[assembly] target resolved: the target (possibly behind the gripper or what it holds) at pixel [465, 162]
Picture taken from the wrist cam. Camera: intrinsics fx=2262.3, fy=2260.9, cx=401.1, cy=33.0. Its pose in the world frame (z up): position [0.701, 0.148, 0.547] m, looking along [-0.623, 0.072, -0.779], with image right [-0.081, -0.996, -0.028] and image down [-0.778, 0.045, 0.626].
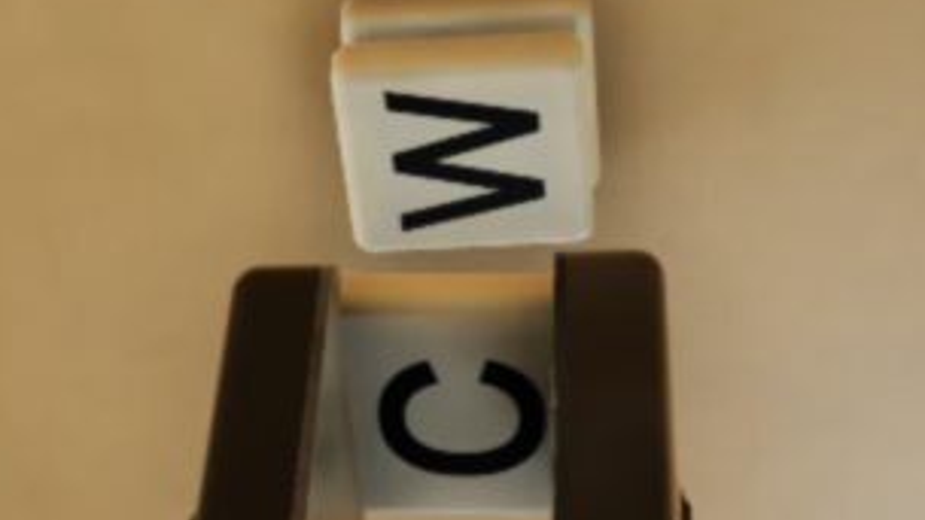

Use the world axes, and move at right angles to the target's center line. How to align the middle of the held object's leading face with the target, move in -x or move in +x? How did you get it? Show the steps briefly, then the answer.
Move right ≈ 0.0 mm, along [-0.07, -1.00, 0.00]
Move away from the camera ≈ -4.6 mm, along [-1.00, 0.07, 0.00]
x: 0.0 × -0.07 + -4.6 × -1.0 = 4.6 mm
=> +x

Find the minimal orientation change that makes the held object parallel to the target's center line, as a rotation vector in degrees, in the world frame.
[2, -11, 0]

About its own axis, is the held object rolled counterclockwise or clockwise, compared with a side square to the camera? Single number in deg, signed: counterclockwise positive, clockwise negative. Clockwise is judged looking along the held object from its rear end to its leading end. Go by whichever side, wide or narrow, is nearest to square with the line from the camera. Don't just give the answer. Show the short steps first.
Across its leading end, its midline runs from (331, 376) to (597, 378)
Square to the camera, that would run from (331, 367) to (596, 388)
So it's rolled about 5° counterclockwise
=> 5

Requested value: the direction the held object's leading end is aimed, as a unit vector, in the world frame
[-0.18, -0.03, -0.98]

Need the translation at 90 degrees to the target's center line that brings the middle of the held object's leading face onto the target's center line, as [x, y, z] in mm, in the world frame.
[4.6, -0.3, 0.0]

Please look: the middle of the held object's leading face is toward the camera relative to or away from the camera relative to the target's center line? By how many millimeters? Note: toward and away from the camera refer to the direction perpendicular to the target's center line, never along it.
4.6 mm away

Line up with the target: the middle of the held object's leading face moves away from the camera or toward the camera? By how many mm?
4.6 mm toward

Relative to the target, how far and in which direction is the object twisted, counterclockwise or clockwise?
It's twisted 2° clockwise.

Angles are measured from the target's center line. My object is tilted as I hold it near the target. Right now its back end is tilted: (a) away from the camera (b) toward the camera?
b

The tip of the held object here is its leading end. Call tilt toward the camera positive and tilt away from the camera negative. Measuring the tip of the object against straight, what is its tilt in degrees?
-11°

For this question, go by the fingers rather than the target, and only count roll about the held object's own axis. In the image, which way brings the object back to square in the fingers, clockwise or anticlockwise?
anticlockwise

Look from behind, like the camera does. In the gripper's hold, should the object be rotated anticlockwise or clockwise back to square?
It should be rotated anticlockwise by 2 degrees.

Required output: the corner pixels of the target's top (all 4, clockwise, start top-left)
(326, 74), (584, 59), (595, 246), (354, 258)

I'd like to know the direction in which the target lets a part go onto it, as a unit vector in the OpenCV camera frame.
[0.03, -0.63, 0.78]

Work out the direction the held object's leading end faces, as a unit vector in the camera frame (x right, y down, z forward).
[0.07, -0.47, 0.88]

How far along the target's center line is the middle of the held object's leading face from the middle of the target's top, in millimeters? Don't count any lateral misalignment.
17.5 mm

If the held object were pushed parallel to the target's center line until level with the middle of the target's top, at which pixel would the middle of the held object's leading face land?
(465, 207)

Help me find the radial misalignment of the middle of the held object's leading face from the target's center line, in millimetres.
4.6
